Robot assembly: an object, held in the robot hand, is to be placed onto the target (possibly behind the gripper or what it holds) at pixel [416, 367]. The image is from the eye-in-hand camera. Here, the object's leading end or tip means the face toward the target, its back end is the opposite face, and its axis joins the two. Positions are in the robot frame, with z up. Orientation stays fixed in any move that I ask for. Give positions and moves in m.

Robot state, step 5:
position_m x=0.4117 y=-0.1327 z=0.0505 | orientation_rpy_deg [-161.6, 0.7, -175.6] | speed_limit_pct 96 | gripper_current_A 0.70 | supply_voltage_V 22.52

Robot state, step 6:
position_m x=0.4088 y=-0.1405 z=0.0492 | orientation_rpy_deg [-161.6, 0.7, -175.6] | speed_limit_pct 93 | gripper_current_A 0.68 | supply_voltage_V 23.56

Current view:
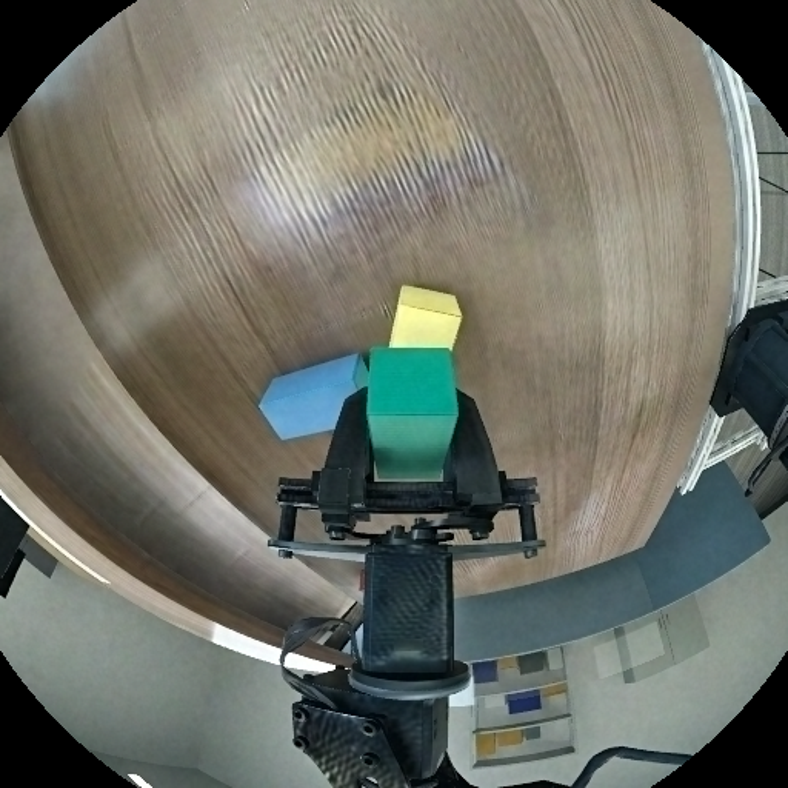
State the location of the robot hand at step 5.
x=0.4117 y=-0.1327 z=0.0505
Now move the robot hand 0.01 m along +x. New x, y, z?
x=0.4188 y=-0.1405 z=0.0492
